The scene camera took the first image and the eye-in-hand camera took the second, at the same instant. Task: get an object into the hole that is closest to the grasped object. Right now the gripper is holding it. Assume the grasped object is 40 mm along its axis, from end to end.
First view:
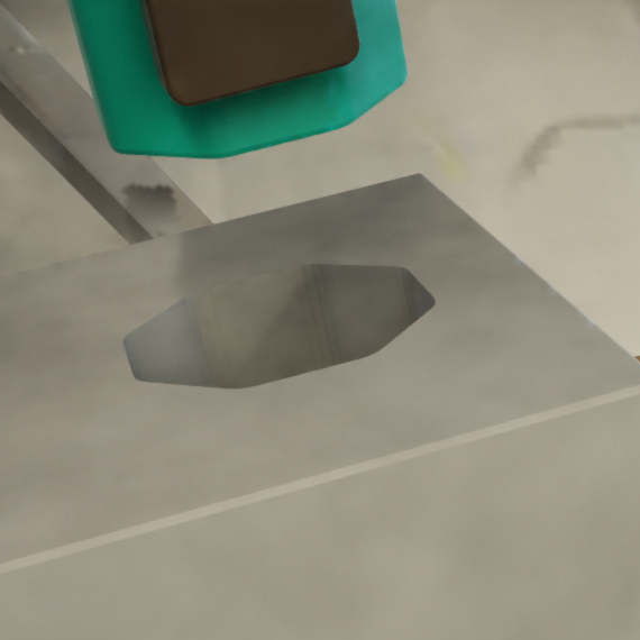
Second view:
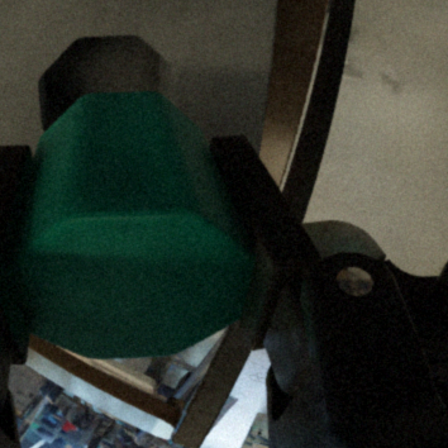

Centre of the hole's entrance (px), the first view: (277, 321)
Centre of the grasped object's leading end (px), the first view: (252, 100)
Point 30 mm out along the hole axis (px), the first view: (225, 96)
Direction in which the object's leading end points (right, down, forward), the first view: [0.16, 0.85, 0.50]
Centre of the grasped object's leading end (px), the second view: (122, 164)
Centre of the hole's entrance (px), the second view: (108, 101)
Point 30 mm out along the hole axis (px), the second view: (121, 156)
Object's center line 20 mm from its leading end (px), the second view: (126, 221)
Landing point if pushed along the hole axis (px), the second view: (110, 111)
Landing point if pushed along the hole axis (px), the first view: (299, 314)
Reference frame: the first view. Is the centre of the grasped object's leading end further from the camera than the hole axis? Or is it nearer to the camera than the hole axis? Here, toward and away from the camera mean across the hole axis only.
Further
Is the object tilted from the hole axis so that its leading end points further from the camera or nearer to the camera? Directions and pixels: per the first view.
Further
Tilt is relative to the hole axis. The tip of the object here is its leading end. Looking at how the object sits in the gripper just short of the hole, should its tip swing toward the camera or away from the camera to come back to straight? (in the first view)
Its tip should swing 5° toward the camera.
